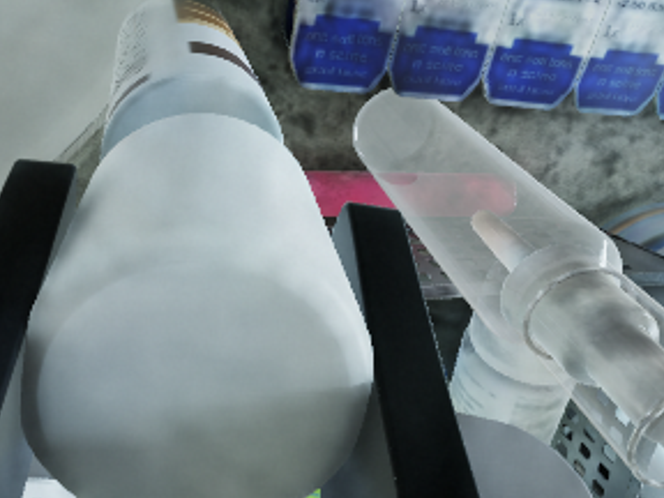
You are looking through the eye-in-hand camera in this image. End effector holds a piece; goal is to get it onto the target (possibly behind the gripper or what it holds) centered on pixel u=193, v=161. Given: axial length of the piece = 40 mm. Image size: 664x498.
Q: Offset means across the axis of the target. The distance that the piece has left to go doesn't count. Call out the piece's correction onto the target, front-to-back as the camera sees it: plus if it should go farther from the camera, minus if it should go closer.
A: +2.3 mm
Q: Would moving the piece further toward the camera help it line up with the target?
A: No
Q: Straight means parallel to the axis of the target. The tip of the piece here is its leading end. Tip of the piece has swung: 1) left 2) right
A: 2
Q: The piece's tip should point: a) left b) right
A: a
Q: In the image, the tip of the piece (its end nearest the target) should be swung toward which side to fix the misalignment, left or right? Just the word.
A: left
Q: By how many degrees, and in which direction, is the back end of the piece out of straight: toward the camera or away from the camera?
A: 6.9°, toward the camera
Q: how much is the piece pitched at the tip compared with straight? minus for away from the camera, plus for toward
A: -6.9°
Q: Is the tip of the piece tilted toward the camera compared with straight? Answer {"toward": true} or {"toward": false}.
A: {"toward": false}
